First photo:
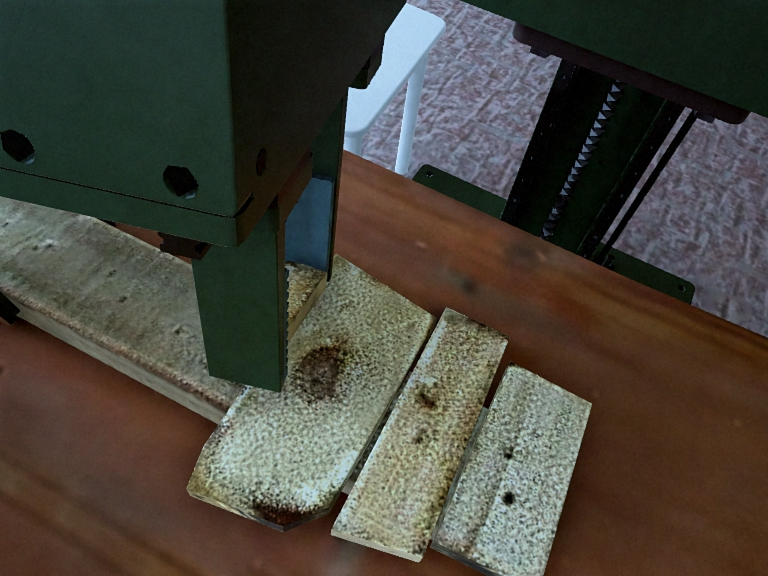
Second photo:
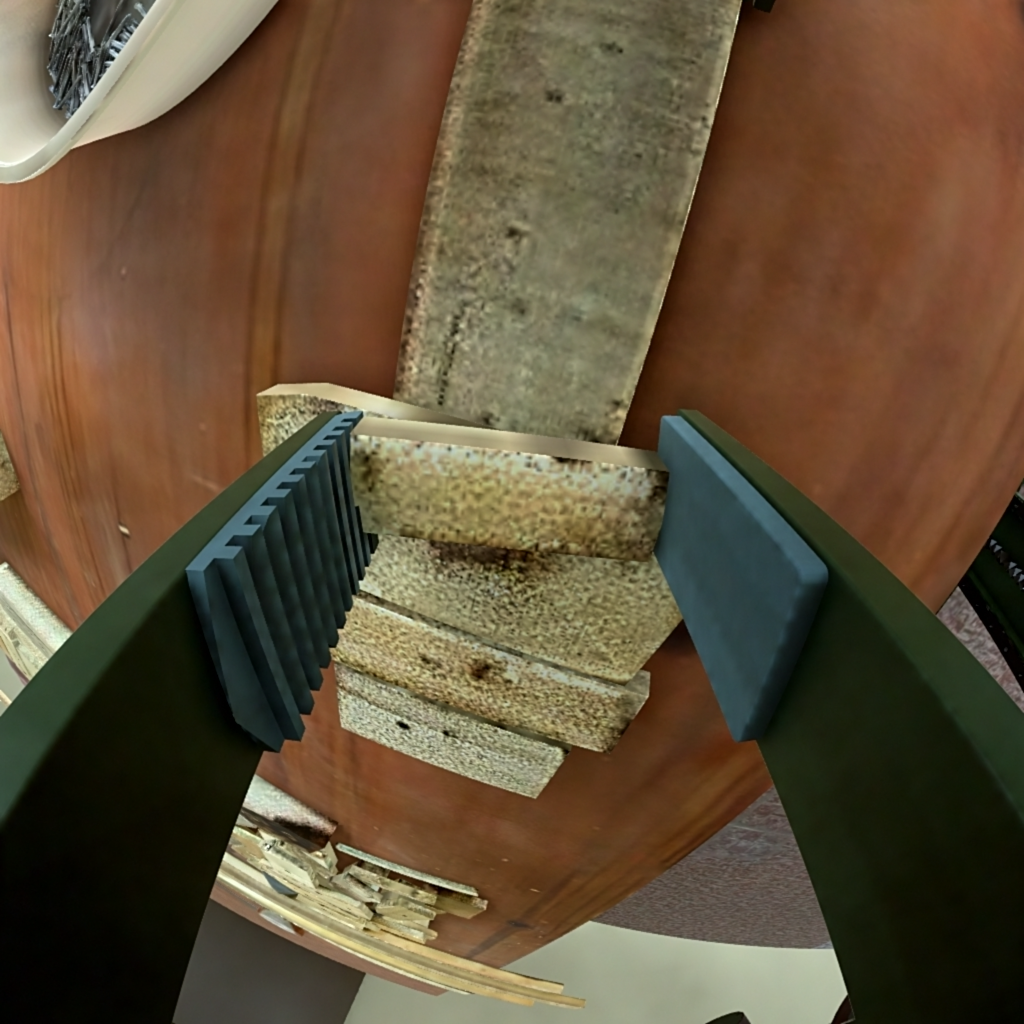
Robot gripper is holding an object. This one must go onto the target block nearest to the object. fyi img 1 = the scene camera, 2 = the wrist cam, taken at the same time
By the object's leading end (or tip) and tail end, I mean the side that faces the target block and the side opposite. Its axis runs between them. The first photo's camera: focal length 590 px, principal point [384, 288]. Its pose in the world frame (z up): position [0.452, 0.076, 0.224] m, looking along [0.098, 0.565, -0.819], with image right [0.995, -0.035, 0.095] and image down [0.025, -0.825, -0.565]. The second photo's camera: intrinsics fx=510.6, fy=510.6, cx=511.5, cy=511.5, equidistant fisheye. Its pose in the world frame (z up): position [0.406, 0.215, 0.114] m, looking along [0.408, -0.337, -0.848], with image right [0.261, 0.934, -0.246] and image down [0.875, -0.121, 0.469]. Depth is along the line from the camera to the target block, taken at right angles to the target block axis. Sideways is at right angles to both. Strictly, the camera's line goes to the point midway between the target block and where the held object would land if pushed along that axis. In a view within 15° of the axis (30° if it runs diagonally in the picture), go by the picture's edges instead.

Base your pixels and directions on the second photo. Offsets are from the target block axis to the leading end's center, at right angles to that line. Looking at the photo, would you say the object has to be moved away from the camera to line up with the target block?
Yes

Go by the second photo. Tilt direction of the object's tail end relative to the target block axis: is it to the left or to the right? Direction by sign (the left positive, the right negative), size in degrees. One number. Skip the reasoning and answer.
-13

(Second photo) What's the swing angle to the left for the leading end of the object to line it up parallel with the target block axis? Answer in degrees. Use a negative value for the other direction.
-13

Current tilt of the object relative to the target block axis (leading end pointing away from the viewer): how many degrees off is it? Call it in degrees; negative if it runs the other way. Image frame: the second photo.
+8

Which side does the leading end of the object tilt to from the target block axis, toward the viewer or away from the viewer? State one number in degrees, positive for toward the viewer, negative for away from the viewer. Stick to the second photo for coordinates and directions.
-8

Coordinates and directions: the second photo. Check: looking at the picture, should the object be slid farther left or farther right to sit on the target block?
Farther left

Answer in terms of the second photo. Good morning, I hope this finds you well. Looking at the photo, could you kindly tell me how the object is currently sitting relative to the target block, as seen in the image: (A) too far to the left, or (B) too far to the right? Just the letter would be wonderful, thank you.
B
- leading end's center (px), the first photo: [277, 321]
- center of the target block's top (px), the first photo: [322, 381]
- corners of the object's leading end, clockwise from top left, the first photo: [287, 275], [326, 288], [265, 377], [220, 360]
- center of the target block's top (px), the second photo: [459, 542]
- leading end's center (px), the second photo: [509, 478]
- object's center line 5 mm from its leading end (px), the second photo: [509, 491]
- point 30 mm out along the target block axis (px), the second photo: [400, 636]
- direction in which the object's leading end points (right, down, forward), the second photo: [-0.01, -0.47, 0.88]
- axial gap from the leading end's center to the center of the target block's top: 10.4 mm
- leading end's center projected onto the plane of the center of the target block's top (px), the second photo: [523, 455]
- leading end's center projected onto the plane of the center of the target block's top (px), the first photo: [278, 336]
